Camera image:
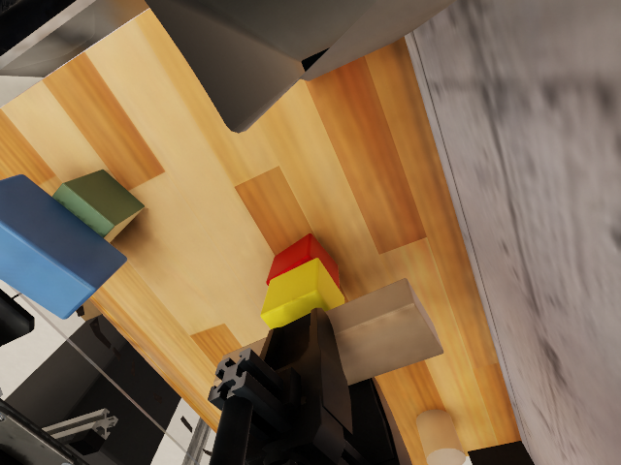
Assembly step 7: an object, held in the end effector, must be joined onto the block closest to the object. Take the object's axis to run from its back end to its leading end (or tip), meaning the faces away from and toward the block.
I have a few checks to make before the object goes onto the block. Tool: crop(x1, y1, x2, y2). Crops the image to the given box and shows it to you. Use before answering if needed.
crop(210, 145, 530, 465)
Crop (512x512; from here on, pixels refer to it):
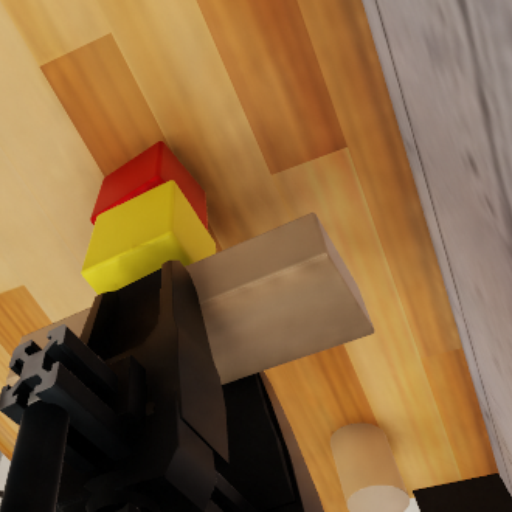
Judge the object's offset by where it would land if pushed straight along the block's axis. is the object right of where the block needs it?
yes
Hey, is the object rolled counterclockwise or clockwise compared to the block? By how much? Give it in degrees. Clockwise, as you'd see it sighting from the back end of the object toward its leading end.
counterclockwise, 1 deg
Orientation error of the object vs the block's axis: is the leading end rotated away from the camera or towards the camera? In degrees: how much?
towards, 4 deg
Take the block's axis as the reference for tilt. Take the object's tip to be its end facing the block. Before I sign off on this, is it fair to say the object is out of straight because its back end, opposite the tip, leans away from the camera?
Yes
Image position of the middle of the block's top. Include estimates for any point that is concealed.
(150, 291)
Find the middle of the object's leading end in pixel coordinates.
(180, 312)
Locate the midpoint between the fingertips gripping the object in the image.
(185, 329)
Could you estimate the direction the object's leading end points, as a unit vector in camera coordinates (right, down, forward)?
[0.03, -0.50, 0.86]
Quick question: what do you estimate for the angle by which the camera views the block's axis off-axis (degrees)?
43 deg
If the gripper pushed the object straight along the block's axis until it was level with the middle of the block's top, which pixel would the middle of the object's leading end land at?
(180, 297)
